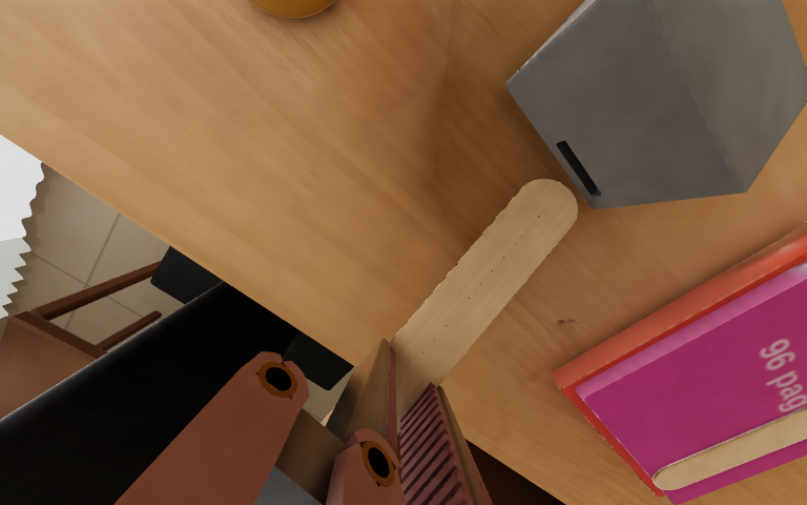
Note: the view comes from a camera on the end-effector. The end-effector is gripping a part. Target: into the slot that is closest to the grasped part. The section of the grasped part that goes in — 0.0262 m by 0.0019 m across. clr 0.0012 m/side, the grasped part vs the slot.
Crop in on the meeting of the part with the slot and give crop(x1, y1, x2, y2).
crop(390, 120, 680, 410)
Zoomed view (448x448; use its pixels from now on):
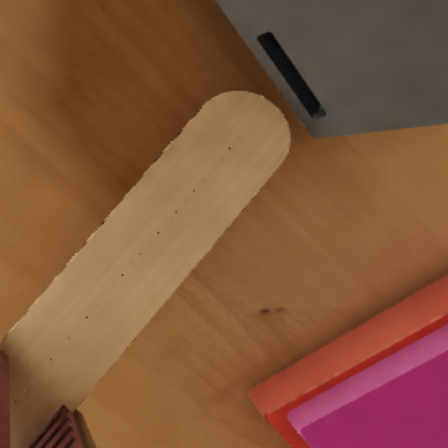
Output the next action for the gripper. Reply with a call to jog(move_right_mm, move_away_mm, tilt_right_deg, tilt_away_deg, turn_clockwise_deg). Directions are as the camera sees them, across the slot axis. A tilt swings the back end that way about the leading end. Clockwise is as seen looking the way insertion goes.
jog(0.6, -7.6, 1, -6, 22)
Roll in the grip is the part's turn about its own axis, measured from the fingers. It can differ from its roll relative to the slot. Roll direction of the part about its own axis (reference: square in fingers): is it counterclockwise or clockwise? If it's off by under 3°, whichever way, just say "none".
counterclockwise
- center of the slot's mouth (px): x=292, y=77
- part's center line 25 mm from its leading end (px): x=211, y=168
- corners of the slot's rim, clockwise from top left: x=255, y=37, x=270, y=30, x=328, y=116, x=312, y=118
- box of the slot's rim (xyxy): [255, 30, 328, 118]
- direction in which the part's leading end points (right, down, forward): [0.66, -0.75, 0.04]
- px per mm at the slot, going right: 4.2
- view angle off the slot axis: 47°
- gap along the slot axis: 3.4 mm
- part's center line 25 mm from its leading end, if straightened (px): x=215, y=166
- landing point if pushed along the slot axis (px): x=276, y=93
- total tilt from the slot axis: 6°
